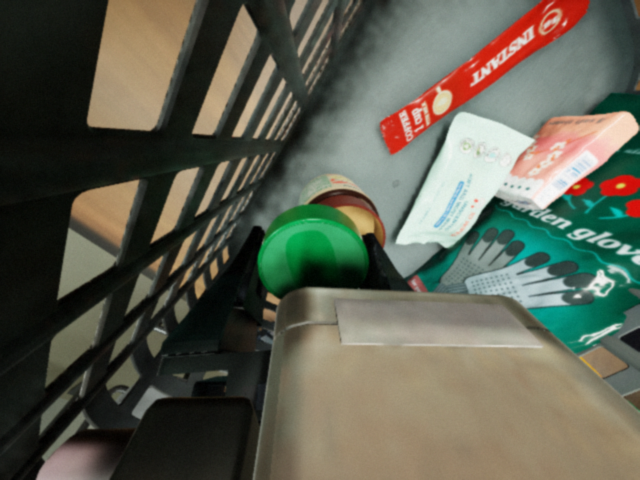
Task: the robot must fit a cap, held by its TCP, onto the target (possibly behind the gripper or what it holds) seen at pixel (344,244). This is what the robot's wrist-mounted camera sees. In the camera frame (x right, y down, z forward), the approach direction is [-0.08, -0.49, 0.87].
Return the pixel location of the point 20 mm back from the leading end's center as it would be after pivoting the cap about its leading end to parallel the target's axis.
(314, 268)
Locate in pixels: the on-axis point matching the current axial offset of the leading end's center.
(344, 246)
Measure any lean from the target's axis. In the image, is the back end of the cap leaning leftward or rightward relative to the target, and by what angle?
Leftward, 2.1°
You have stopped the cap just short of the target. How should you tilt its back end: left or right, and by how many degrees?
Right, 2.1°
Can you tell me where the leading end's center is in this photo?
(313, 250)
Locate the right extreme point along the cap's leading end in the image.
(361, 240)
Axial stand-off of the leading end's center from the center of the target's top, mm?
3 mm
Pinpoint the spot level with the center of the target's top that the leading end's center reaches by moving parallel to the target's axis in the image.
(313, 248)
